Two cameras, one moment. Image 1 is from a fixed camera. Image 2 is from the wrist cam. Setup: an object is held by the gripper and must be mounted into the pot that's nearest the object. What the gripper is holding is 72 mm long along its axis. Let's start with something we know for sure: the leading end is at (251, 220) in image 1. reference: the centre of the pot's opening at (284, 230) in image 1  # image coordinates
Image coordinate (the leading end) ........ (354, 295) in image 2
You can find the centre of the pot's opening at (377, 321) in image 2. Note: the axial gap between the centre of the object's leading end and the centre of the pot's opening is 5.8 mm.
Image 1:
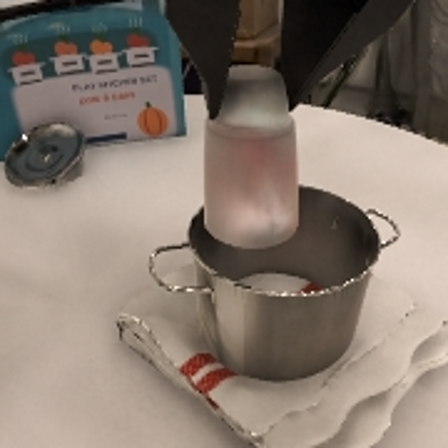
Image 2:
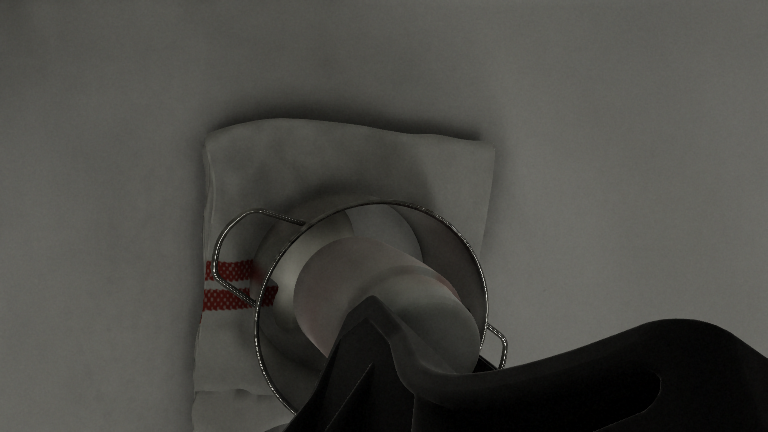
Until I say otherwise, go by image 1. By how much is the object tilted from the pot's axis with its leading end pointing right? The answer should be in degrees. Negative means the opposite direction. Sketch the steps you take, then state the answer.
Leading end at (251, 220)
50 mm back along its center line: (253, 124)
If it were straight, that would be at (252, 122)
The difference has a component of 1.6 px right
At about 2.34 px/mm, that's 1.6 / 2.34 = 0.7 mm
Its tail end leans asin(0.7 / 50) = 1° that way, so its leading end points left
Final answer: -1

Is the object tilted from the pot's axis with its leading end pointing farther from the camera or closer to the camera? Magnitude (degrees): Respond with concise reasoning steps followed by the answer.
If it were straight, the object would be seen about 58° from end-on
It's seen about 55° from end-on
Its tail end leans 58 - 55 = 3° closer to the camera, so its leading end points farther from the camera
Final answer: Farther, 3°
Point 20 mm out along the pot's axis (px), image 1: (287, 195)
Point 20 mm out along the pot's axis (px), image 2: (394, 337)
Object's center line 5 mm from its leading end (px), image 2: (357, 299)
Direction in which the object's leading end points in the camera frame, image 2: [-0.28, -0.15, 0.95]
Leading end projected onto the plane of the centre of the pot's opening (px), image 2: (350, 291)
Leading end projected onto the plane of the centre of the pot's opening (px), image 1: (250, 230)

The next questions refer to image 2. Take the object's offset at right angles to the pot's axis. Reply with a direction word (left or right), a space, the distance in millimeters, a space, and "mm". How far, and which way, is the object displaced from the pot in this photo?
left 10.8 mm

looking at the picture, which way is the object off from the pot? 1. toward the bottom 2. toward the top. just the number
2
